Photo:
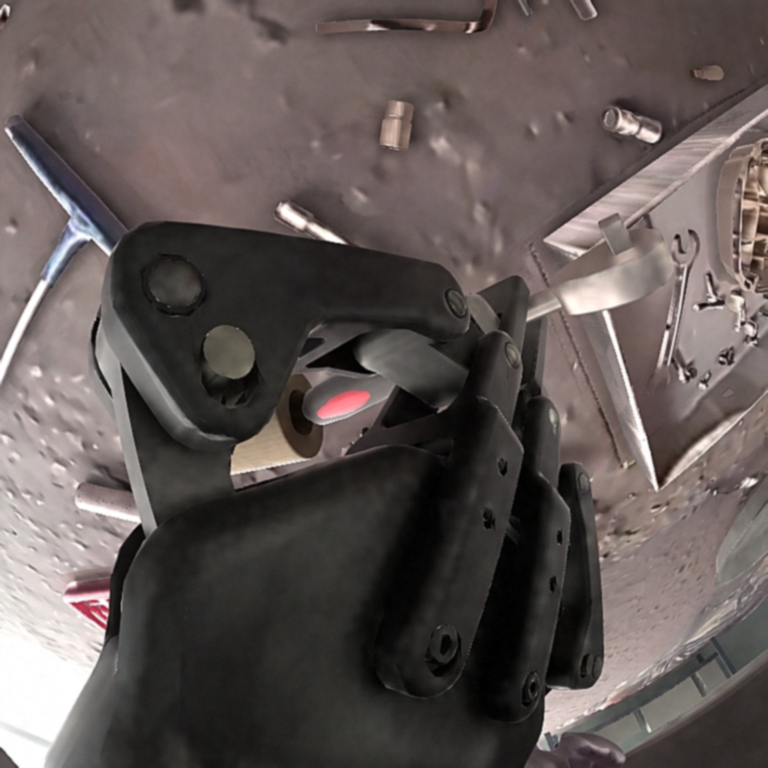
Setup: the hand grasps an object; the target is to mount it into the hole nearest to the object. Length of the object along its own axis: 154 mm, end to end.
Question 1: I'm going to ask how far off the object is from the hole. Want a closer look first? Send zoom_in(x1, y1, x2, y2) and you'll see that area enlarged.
zoom_in(270, 300, 440, 470)
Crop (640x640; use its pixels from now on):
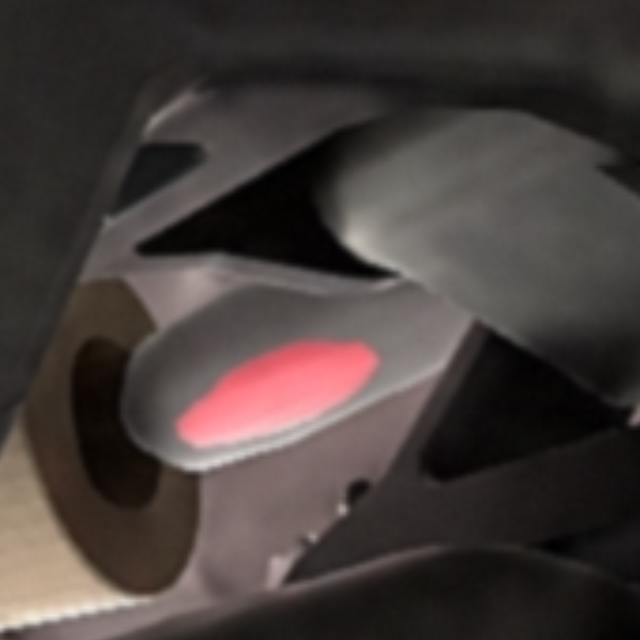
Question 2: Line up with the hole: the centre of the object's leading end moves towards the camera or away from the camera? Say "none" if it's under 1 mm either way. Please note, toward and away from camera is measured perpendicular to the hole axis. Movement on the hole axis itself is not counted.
none
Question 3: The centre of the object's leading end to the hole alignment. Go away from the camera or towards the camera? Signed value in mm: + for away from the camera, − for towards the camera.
-0.1
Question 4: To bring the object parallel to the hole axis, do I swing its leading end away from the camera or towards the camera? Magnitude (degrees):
Towards, 27 degrees
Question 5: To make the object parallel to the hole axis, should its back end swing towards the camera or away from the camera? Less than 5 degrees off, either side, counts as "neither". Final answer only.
Away
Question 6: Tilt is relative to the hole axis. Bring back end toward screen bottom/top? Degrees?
Toward screen bottom, 6°
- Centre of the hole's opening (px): (117, 423)
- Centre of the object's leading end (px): (153, 414)
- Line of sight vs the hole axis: 62 degrees
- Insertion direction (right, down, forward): [-0.93, 0.25, 0.26]
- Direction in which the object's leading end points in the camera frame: [-0.68, 0.30, 0.66]
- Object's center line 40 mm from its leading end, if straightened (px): (459, 332)
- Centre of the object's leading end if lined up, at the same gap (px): (152, 414)
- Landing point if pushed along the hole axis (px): (118, 423)
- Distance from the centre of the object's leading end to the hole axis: 0.1 mm
